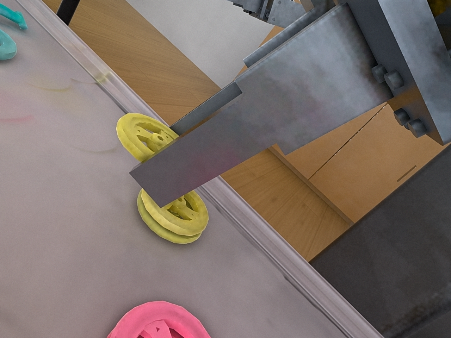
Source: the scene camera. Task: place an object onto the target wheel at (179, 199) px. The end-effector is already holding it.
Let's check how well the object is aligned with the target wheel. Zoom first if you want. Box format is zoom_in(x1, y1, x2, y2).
zoom_in(0, 20, 280, 300)
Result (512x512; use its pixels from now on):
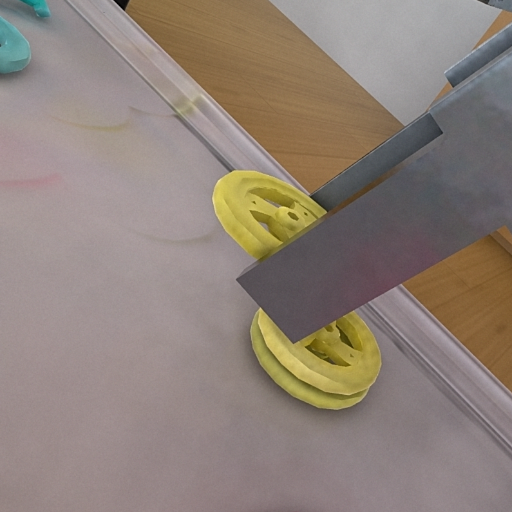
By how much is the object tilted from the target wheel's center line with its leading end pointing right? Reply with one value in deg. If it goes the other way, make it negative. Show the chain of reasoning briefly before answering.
Leading end at (280, 234)
10 mm back along its center line: (306, 197)
If it were straight, that would be at (306, 197)
The difference has a component of 0.1 px right
At about 5.22 px/mm, that's 0.1 / 5.22 = 0.0 mm
Its top leans asin(0.0 / 10) = 0° that way
Final answer: 0
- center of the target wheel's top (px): (328, 328)
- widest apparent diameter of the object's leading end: 153 px
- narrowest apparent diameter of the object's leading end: 69 px
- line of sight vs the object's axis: 63°
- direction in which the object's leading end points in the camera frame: [-0.61, 0.70, 0.38]
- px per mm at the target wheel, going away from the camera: 2.5
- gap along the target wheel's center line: 12.4 mm
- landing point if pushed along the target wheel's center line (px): (249, 277)
